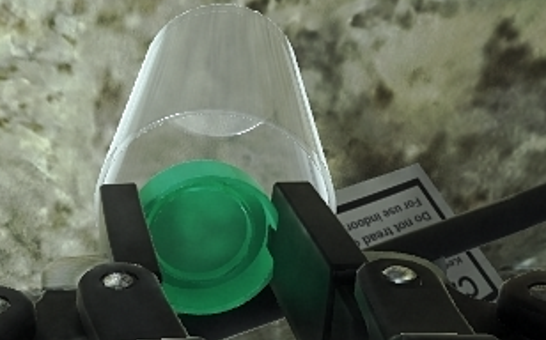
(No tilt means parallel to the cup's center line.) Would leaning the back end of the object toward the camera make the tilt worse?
Yes

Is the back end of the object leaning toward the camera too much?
Yes

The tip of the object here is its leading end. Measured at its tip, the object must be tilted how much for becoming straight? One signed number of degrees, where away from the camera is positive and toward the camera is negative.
-10°

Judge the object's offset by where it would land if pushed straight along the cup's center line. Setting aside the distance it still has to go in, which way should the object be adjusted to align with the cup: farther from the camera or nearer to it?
Farther

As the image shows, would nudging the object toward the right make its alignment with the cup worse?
No

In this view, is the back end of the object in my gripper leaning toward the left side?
No

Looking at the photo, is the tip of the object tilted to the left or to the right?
To the left.
